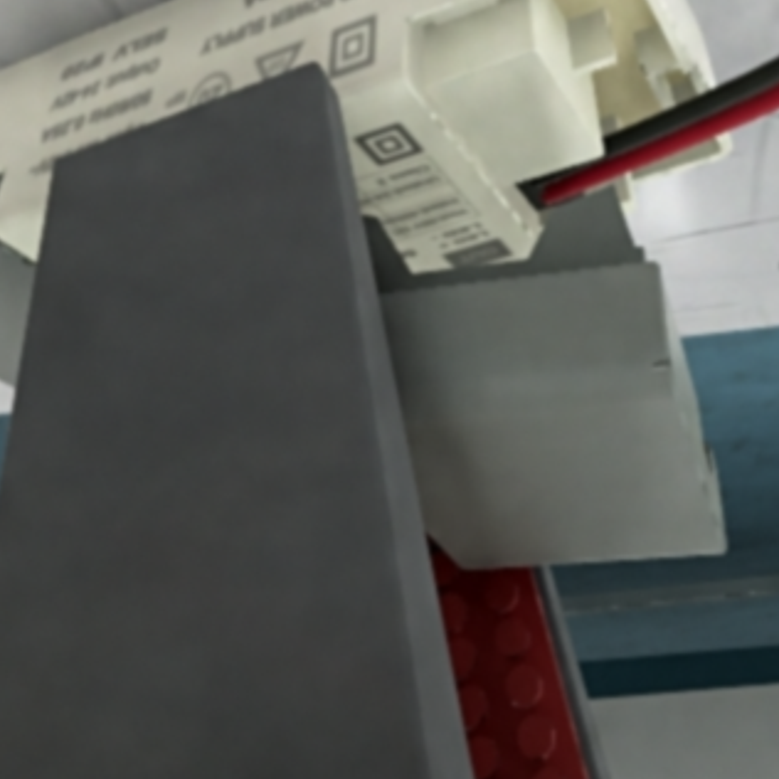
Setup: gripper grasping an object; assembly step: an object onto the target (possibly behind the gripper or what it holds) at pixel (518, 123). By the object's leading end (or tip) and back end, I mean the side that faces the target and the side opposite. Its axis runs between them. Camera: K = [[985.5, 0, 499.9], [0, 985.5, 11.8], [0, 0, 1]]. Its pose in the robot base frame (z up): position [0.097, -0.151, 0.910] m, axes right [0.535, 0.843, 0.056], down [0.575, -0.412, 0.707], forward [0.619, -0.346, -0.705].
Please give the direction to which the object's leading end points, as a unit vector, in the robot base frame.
[0.03, 0.06, -1.00]
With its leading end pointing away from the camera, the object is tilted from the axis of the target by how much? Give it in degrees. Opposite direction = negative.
0
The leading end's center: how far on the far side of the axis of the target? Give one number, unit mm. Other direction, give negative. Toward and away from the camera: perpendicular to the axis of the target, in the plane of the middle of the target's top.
0.6
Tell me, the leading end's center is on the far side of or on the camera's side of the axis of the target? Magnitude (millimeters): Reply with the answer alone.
Far side, 0.6 mm
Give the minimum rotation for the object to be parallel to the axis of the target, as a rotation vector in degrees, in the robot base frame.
[-4, 2, 0]
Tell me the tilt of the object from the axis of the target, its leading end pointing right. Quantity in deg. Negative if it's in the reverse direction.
4
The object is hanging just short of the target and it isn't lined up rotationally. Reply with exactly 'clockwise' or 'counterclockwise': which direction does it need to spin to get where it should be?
counterclockwise
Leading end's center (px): [531, 302]
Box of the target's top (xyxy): [419, 47, 607, 188]
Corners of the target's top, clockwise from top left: [419, 89], [535, 47], [607, 155], [503, 188]
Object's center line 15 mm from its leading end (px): [533, 471]
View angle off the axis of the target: 52 degrees
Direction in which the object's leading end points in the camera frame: [0.01, -0.71, 0.70]
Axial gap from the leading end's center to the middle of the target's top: 20.4 mm
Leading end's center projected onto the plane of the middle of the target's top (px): [516, 127]
